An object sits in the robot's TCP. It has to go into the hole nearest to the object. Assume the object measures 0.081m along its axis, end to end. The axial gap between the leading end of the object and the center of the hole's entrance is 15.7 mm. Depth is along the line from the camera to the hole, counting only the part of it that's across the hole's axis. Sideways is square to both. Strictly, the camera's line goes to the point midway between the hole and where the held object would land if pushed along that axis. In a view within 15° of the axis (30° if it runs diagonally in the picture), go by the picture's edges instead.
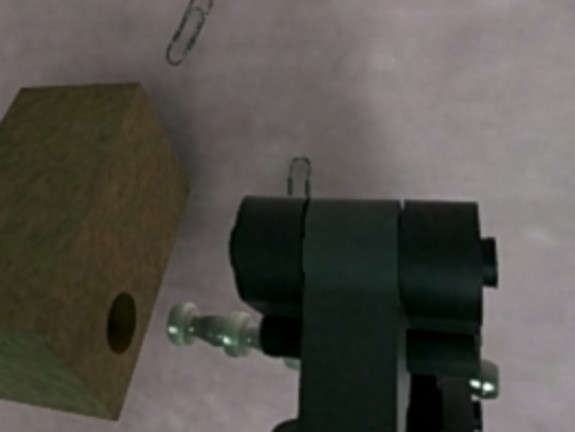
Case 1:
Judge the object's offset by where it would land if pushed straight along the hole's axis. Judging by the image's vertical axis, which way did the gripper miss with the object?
Up

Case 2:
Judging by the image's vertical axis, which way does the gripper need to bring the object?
Down

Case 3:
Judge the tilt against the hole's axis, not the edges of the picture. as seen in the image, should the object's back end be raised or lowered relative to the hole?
it should be raised.

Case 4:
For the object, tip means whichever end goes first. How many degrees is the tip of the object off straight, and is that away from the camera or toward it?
5°, away from the camera

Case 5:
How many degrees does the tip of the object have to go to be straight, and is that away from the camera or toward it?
5°, toward the camera

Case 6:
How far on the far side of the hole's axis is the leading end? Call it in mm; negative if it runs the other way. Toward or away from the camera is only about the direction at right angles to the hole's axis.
1.9

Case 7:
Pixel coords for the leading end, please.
(175, 322)

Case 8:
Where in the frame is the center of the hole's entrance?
(122, 322)

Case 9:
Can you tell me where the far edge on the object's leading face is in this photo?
(185, 324)

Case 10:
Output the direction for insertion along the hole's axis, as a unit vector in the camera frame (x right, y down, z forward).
[-0.91, 0.04, 0.42]

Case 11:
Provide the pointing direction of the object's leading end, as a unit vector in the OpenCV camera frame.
[-0.86, 0.01, 0.50]

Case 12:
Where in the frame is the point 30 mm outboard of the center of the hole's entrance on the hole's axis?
(221, 335)

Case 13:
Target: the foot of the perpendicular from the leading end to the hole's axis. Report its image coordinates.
(172, 329)

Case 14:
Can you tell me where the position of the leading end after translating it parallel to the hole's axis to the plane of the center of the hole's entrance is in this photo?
(125, 316)
